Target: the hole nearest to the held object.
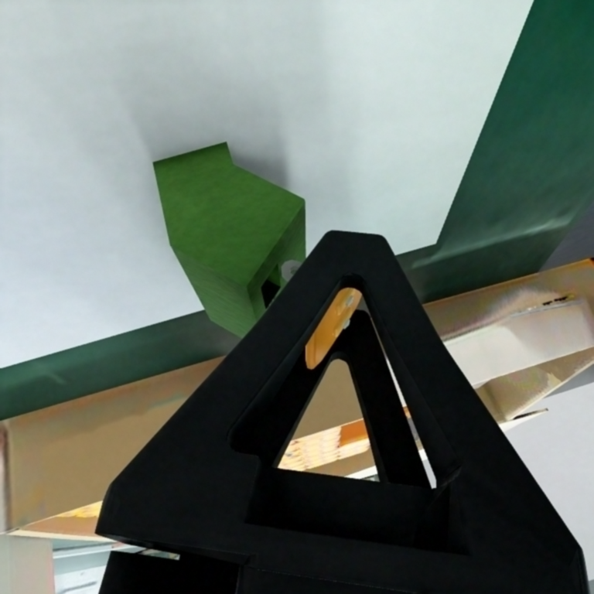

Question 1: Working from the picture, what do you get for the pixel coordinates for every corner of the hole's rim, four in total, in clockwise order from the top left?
[277, 262], [280, 287], [265, 309], [260, 287]

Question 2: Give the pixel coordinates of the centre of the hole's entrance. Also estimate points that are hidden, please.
[271, 287]

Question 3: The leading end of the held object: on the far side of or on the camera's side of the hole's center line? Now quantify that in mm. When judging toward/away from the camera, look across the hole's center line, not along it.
9.9 mm to the camera's side

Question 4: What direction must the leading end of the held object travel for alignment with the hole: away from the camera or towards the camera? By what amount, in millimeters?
9.9 mm away

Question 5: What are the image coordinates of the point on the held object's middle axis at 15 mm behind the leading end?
[330, 303]

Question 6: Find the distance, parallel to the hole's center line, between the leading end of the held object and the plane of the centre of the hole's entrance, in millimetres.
4.8 mm

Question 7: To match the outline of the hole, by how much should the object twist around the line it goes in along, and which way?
Anticlockwise, 8°.

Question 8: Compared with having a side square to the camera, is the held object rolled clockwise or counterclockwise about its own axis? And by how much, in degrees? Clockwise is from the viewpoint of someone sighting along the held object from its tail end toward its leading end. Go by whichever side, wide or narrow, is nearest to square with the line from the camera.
28 degrees clockwise

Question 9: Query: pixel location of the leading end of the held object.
[284, 278]

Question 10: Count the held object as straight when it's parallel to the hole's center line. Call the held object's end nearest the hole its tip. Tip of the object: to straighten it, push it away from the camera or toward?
Toward

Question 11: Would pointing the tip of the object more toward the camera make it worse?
No

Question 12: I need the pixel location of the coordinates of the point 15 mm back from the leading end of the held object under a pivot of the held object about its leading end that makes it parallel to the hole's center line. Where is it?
[331, 304]
